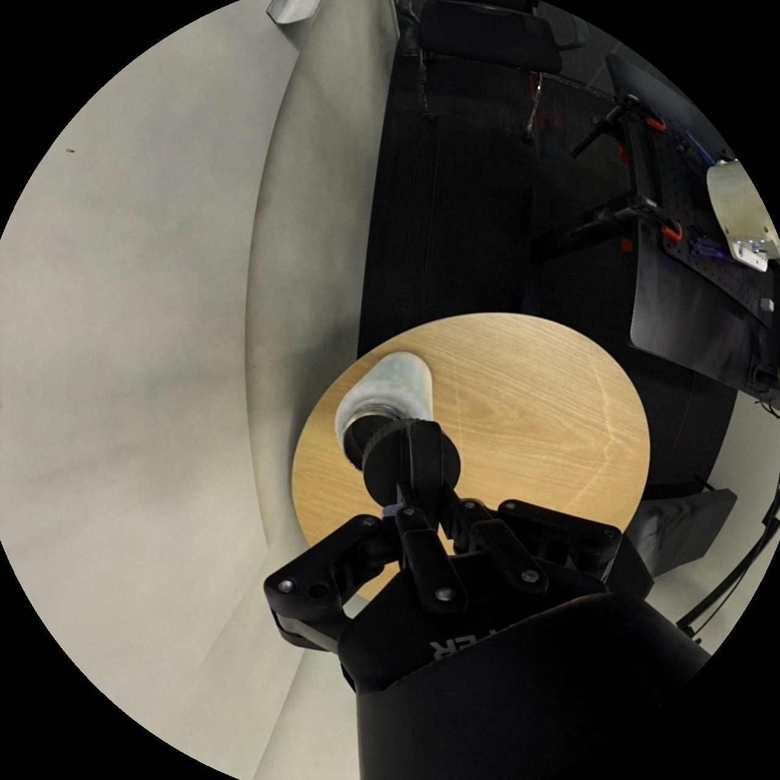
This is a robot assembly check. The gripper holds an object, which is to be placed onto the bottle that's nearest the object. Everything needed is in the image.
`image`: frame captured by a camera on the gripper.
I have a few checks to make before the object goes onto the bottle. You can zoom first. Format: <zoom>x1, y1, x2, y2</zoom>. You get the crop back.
<zoom>260, 300, 500, 540</zoom>
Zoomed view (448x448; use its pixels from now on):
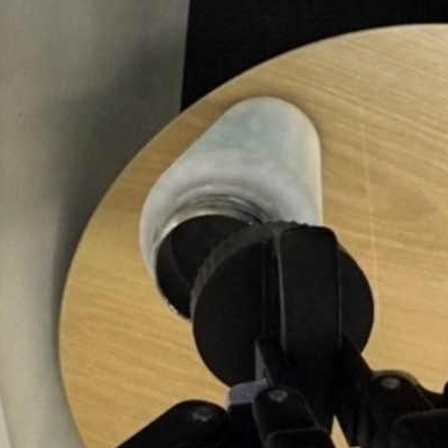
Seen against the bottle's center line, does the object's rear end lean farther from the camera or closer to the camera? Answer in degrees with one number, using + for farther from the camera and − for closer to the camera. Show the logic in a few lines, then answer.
Leading end at (277, 301)
50 mm back along its center line: (302, 364)
If it were straight, that would be at (265, 376)
The difference has a component of 17.3 px closer to the camera
At about 2.51 px/mm, that's 17.3 / 2.51 = 6.9 mm
Its rear end leans asin(6.9 / 50) = 8° that way, so its leading end points farther from the camera
Final answer: -8
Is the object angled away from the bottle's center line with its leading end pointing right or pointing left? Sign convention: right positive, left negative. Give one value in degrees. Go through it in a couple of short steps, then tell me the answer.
Leading end at (277, 301)
50 mm back along its center line: (302, 364)
If it were straight, that would be at (265, 376)
The difference has a component of 31.6 px right
At about 3.12 px/mm, that's 31.6 / 3.12 = 10.1 mm
Its rear end leans asin(10.1 / 50) = 12° that way, so its leading end points left
Final answer: -12
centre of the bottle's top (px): (215, 274)
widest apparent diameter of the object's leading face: 171 px
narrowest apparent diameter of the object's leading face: 152 px
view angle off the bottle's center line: 28°
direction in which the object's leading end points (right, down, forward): [-0.10, -0.17, 0.98]
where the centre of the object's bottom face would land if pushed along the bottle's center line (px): (279, 288)
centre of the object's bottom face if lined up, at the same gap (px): (210, 286)
